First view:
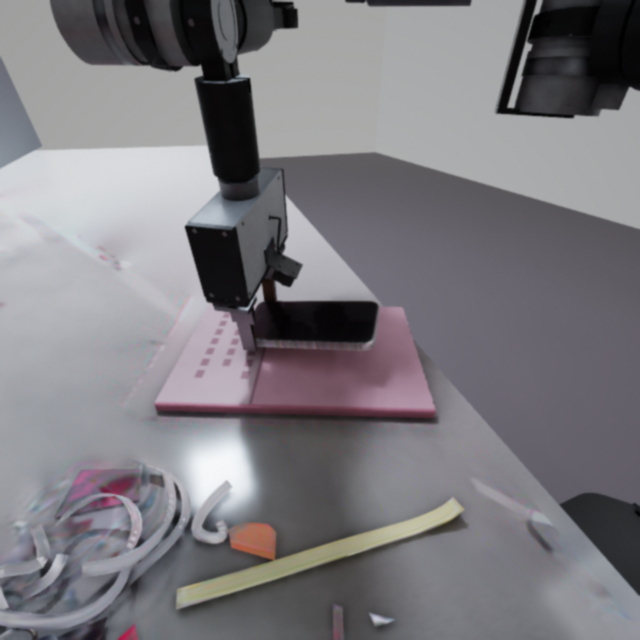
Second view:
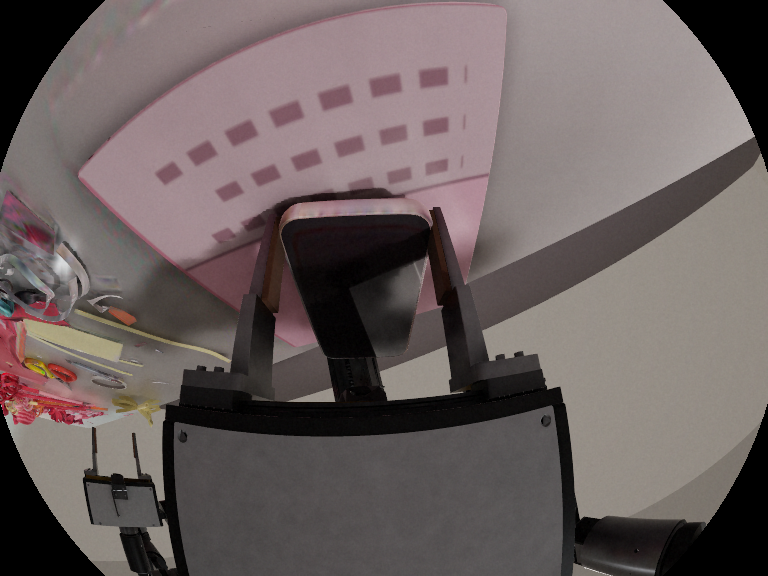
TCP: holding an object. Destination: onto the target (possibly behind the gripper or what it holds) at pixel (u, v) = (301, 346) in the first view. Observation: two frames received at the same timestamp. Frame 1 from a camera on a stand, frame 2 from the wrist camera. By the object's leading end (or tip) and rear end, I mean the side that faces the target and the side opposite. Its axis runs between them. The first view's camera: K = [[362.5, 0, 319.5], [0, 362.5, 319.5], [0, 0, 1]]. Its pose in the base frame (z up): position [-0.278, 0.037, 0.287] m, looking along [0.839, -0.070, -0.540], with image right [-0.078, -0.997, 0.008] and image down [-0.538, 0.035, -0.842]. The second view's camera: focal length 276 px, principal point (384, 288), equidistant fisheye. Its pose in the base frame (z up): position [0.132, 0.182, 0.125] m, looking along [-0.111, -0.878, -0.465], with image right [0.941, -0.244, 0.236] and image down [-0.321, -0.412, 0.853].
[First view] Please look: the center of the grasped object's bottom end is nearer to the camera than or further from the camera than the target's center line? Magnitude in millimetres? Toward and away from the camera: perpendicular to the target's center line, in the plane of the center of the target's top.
further, 5.6 mm
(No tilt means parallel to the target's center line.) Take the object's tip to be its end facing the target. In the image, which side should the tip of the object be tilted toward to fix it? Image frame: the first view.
Left
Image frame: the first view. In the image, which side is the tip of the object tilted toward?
Right
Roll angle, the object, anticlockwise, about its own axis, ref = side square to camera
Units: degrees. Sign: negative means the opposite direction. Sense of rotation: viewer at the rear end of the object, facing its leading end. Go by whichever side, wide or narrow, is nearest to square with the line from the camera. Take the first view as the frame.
-22
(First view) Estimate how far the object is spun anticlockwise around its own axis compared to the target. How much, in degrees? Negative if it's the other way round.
-11
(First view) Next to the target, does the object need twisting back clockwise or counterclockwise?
counterclockwise
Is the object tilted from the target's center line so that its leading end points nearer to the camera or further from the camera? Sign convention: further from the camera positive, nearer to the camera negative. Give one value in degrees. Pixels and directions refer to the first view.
8
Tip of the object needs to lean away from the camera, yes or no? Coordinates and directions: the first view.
No
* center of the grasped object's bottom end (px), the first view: (311, 327)
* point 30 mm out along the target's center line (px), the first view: (300, 326)
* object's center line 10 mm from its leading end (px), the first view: (310, 321)
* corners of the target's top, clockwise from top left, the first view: (210, 302), (402, 306), (437, 412), (152, 404)
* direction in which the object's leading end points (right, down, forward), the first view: [0.16, 0.75, 0.64]
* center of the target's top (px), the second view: (340, 260)
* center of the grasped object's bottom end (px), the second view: (360, 296)
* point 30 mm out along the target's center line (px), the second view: (348, 297)
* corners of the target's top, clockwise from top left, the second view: (74, 176), (509, 6), (461, 301), (293, 348)
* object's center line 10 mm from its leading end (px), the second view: (361, 308)
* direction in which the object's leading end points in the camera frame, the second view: [-0.07, -0.80, 0.60]
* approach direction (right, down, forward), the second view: [-0.24, -0.85, 0.47]
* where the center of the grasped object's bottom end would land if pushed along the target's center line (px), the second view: (354, 267)
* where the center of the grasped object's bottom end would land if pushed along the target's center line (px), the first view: (311, 343)
